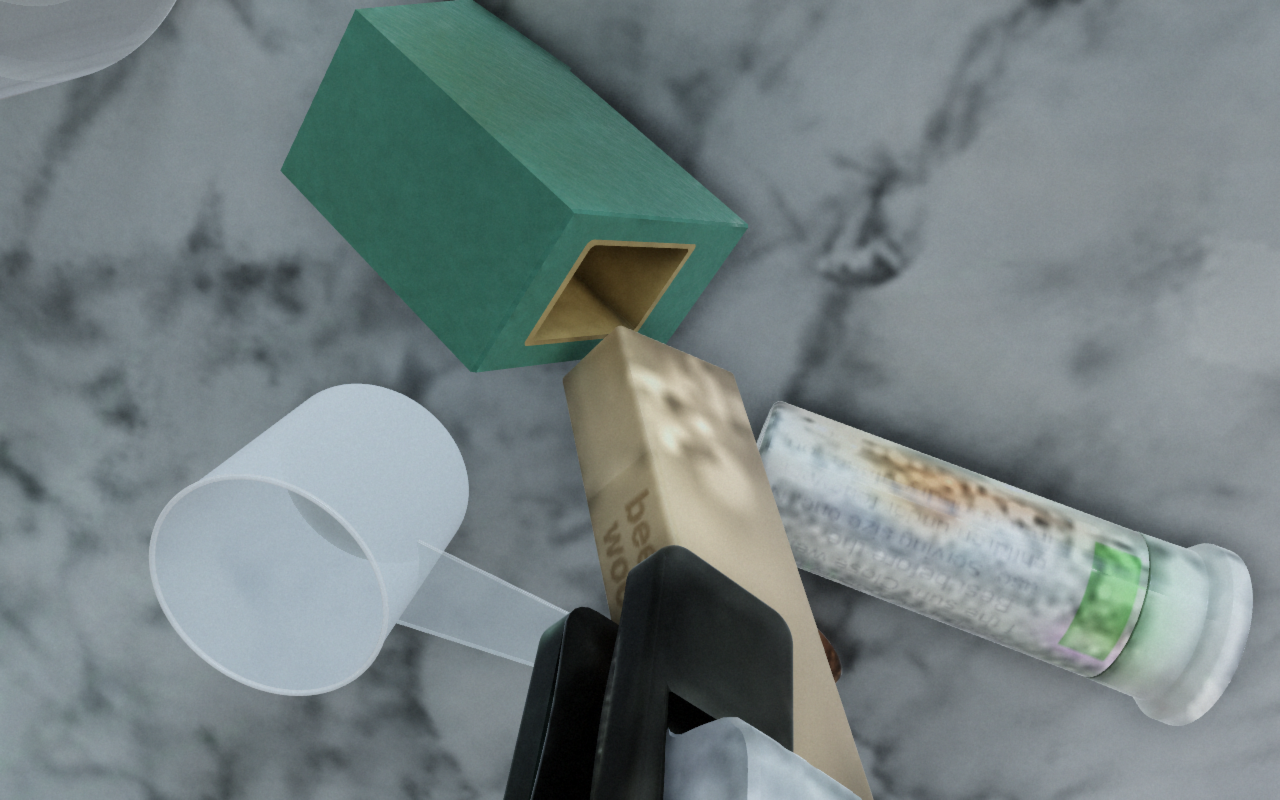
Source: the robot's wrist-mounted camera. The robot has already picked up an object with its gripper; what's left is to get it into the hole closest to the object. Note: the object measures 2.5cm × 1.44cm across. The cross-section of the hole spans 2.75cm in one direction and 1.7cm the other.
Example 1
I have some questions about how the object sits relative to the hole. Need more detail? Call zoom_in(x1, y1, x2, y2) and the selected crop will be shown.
zoom_in(440, 170, 940, 670)
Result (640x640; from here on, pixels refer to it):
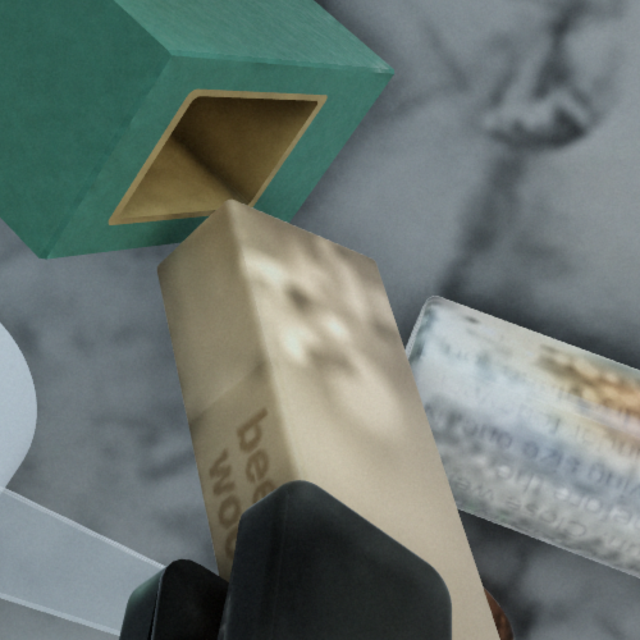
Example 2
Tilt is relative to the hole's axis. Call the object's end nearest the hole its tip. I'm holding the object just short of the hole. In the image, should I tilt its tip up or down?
Down
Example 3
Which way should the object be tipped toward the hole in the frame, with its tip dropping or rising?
dropping
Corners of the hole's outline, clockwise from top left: (195, 95), (320, 100), (247, 207), (117, 218)
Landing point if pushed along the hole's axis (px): (221, 216)
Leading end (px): (267, 261)
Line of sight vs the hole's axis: 66°
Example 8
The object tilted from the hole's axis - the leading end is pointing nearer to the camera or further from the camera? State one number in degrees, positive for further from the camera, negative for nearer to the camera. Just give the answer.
22
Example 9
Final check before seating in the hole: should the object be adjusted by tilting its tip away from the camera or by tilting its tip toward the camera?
It should be adjusted by tilting its tip 22° toward the camera.
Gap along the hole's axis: 8.6 mm
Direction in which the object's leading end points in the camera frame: [-0.20, -0.78, 0.59]
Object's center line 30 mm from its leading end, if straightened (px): (442, 431)
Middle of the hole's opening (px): (223, 156)
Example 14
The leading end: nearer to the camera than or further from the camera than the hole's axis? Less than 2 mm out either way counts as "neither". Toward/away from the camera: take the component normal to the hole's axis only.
Further
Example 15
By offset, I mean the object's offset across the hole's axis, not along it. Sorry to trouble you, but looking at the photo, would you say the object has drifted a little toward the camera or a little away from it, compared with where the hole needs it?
away
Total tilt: 32°
